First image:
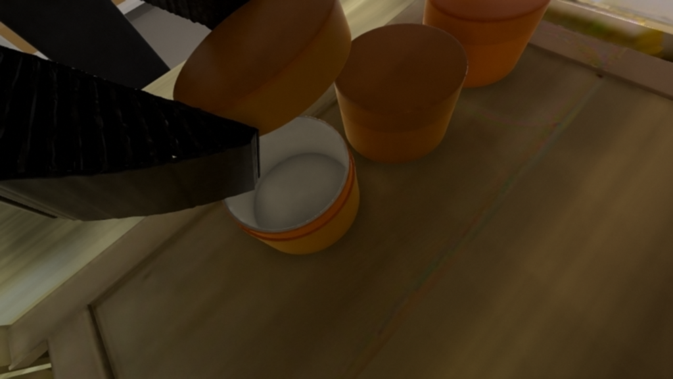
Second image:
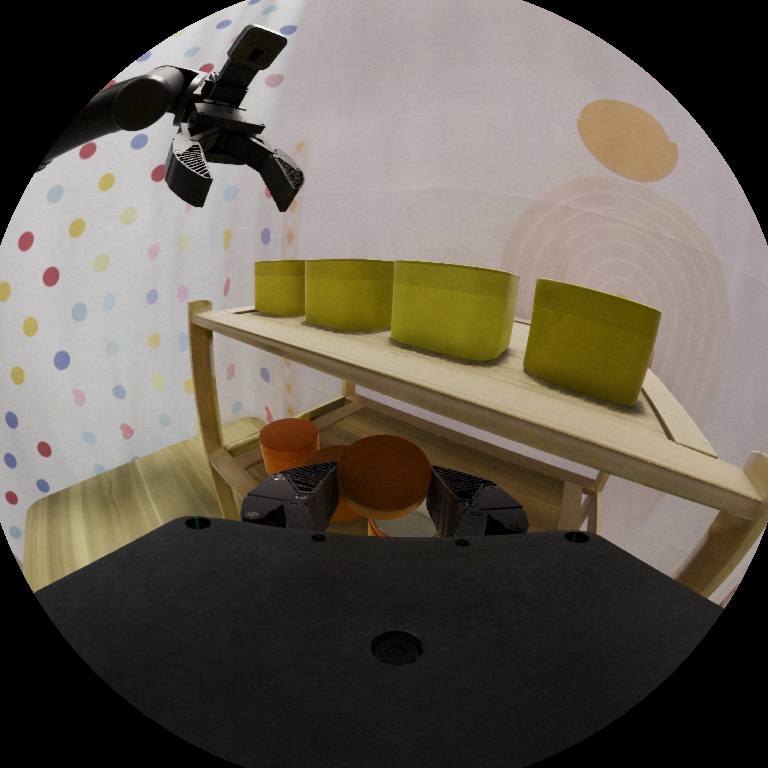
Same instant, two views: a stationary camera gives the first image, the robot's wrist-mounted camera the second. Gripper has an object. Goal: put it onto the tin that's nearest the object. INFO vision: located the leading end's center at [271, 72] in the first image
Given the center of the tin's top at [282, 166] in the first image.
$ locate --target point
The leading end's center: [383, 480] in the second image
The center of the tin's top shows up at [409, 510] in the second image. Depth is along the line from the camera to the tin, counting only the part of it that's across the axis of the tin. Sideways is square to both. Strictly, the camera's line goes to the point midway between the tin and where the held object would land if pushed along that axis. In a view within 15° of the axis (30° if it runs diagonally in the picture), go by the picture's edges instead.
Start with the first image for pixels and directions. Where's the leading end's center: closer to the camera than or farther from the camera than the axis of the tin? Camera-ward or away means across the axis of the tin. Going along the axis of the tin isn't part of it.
Farther
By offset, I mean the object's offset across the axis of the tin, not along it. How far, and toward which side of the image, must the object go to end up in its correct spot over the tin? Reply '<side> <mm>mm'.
left 11.5mm
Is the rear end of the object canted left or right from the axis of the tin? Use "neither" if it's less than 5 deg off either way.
Left
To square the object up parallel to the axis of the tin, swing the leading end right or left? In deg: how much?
11 deg left
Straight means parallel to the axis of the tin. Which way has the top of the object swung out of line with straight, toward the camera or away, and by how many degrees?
Away from the camera, 10°
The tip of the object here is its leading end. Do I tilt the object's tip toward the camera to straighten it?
No.
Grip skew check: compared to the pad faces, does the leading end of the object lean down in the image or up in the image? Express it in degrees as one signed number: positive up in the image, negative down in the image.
0
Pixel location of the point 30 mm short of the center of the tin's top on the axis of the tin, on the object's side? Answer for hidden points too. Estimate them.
[242, 106]
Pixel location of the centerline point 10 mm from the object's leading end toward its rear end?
[249, 41]
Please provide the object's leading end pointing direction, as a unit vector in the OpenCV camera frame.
[0.39, 0.46, 0.79]
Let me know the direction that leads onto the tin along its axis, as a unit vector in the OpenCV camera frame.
[0.15, 0.44, 0.89]
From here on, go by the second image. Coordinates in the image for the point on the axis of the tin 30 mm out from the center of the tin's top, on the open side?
[415, 476]
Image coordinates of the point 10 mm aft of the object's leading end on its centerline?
[384, 470]
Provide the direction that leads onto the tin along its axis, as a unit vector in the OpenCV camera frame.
[-0.06, 0.92, 0.39]
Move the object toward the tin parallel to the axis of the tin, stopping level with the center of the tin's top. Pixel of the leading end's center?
[381, 509]
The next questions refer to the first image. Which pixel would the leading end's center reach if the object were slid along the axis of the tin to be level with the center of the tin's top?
[296, 128]
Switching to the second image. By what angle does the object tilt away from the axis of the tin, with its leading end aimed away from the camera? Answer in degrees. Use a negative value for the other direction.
15
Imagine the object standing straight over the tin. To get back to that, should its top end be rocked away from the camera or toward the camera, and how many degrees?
Away from the camera, 15 degrees.
